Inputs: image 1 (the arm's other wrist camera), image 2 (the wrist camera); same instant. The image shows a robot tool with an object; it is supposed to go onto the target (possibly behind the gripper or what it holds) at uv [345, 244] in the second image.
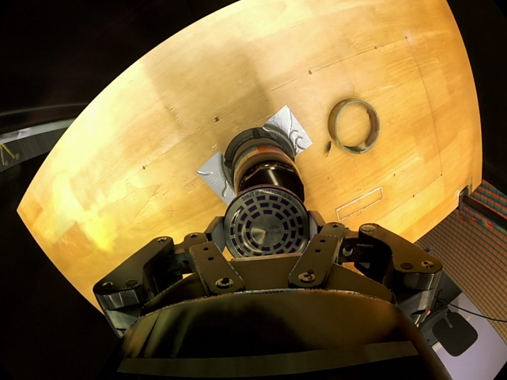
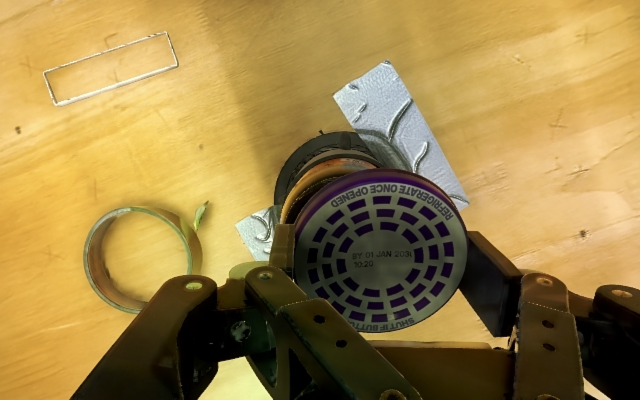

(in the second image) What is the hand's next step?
Swing the object's rear end 4 degrees to the left and 16 degrees toward the top of the picture, pivoting on its leading end. Shift the object 11.1 mm to the left and 6.7 mm toward the bottom of the picture. Then push it straight on.
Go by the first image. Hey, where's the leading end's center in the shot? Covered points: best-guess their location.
(266, 228)
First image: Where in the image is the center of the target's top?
(273, 198)
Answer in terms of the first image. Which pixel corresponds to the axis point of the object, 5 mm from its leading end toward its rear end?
(266, 230)
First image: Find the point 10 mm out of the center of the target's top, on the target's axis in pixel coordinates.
(274, 203)
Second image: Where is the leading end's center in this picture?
(376, 249)
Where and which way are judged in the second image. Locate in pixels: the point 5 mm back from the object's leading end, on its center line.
(378, 256)
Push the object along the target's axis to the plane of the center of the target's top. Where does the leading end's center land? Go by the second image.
(370, 230)
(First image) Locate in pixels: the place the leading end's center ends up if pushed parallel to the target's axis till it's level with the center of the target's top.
(261, 206)
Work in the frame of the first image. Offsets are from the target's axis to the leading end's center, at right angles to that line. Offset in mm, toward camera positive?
-4.9 mm
